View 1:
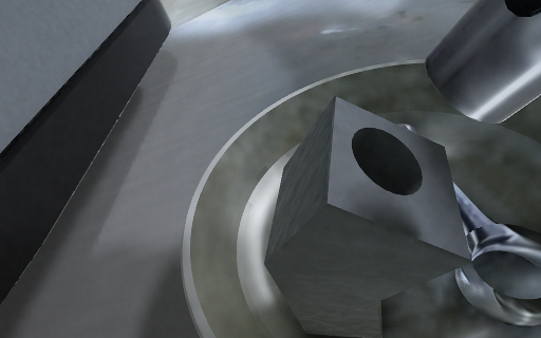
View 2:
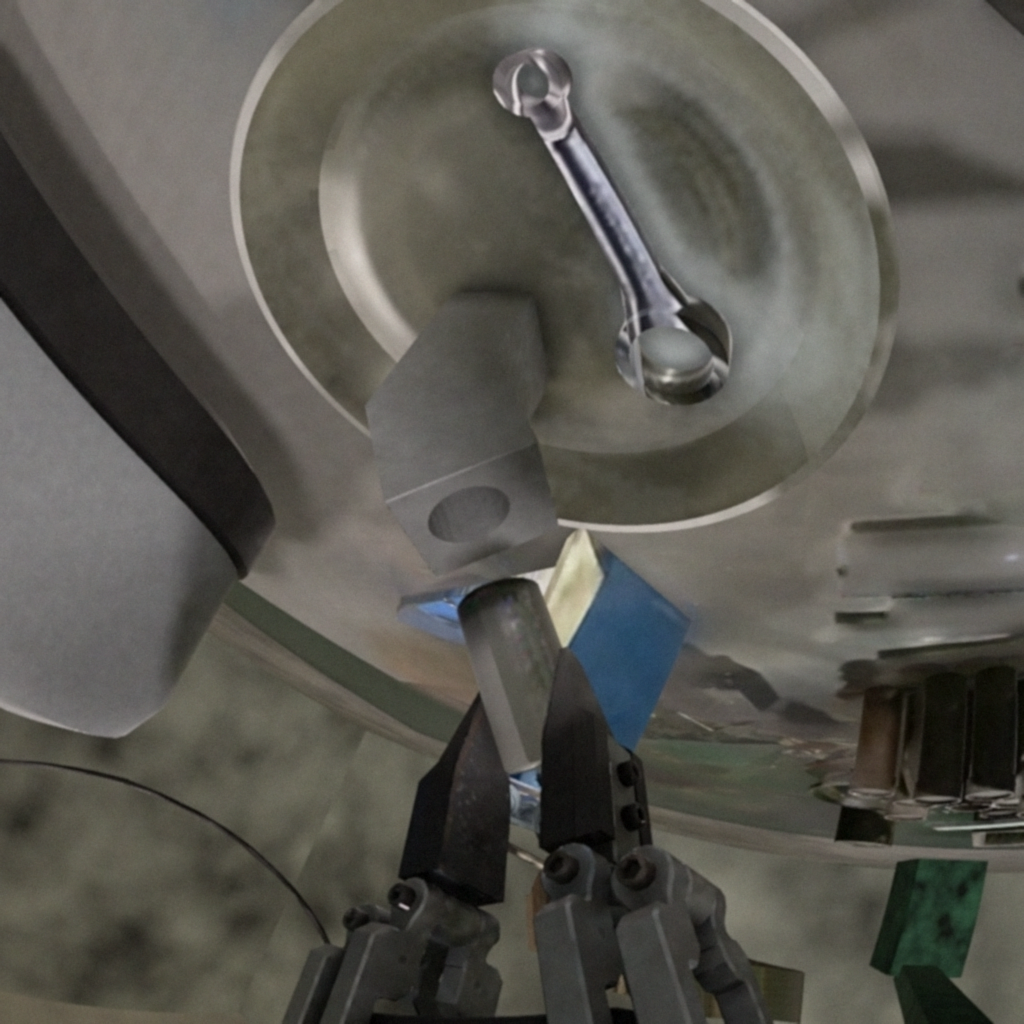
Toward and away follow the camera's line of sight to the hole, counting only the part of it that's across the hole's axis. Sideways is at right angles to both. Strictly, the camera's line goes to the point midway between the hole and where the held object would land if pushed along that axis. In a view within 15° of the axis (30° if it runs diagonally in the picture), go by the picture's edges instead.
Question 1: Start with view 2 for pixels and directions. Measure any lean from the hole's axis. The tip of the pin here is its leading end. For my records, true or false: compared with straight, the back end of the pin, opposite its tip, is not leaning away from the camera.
False
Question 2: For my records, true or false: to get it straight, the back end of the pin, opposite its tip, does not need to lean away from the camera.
True
